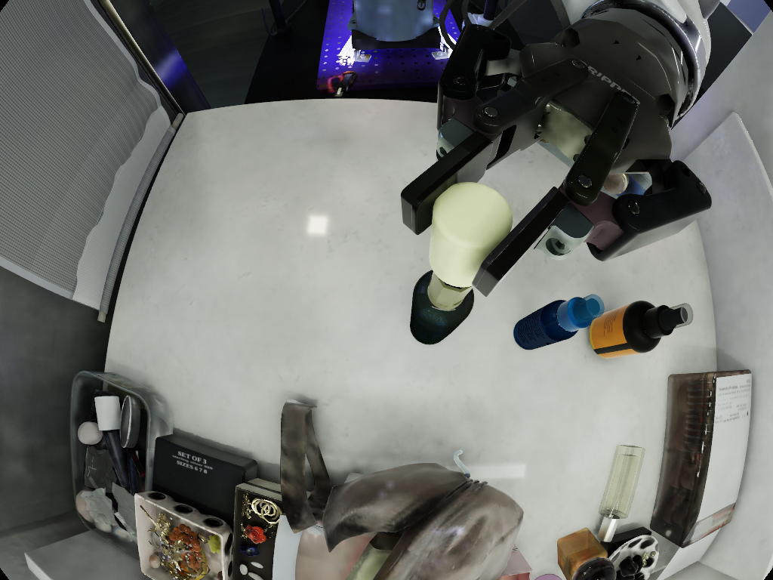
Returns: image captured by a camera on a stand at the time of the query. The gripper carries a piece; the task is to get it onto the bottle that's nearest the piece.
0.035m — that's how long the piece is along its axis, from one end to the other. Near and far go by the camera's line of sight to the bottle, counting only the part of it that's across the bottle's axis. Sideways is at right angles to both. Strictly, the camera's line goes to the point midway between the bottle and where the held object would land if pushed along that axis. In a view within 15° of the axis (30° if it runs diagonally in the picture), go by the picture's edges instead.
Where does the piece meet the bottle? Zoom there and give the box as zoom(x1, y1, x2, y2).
zoom(410, 210, 530, 330)
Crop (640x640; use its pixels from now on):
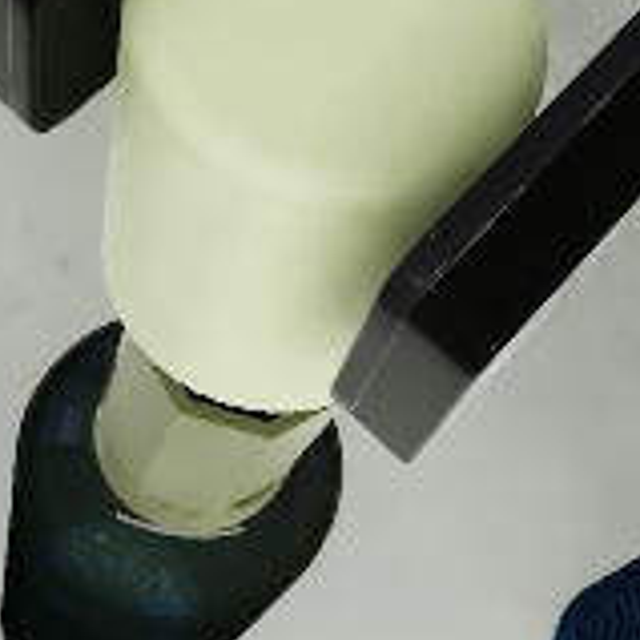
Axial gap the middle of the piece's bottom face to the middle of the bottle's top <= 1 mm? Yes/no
No
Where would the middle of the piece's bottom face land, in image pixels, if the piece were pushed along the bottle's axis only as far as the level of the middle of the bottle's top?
(229, 335)
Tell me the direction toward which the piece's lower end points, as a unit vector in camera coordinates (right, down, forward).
[0.05, 0.33, 0.94]
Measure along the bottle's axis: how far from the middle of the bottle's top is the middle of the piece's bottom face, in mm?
18 mm
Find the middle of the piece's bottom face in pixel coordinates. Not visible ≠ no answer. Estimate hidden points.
(269, 262)
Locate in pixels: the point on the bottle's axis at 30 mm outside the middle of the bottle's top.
(330, 181)
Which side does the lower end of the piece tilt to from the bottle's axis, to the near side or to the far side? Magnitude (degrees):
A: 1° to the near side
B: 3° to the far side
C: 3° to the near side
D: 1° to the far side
C
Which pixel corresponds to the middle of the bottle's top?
(252, 318)
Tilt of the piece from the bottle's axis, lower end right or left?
Right
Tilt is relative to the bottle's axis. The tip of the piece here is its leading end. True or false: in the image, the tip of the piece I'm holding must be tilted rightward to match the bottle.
False
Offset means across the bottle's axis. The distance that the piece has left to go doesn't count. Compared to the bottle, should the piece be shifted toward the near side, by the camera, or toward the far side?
Toward the far side, 2 mm.
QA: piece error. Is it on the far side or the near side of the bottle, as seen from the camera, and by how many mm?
Near side, 2 mm
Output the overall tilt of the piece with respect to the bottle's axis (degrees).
5°
